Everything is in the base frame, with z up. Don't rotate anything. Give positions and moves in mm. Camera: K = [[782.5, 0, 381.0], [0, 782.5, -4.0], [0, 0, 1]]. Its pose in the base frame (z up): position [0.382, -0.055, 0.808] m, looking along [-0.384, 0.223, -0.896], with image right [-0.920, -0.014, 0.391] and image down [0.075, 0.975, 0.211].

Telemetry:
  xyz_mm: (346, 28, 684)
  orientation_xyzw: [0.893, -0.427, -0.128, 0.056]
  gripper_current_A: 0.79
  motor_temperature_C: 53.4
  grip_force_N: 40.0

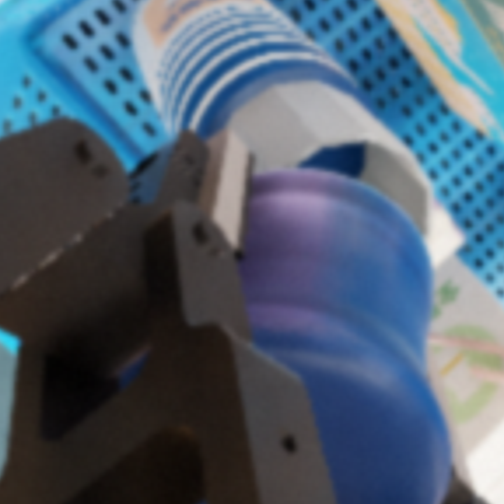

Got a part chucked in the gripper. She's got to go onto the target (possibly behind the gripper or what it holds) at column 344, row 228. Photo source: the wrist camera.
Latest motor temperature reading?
53.4 C

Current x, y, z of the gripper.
(346, 28, 684)
